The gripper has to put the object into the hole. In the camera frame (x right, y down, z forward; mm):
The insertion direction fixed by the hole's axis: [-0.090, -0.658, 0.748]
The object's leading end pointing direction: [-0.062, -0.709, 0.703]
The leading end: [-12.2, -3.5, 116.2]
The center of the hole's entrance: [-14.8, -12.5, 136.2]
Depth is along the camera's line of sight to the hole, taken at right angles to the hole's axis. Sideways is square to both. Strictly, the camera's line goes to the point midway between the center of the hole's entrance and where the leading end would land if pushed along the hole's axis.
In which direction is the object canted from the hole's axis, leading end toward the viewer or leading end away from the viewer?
Toward

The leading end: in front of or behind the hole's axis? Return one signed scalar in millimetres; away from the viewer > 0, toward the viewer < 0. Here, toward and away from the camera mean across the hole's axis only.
-6.4

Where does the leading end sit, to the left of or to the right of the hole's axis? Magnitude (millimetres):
0.3 mm right

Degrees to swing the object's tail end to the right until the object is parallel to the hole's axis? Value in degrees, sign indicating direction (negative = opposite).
1.4
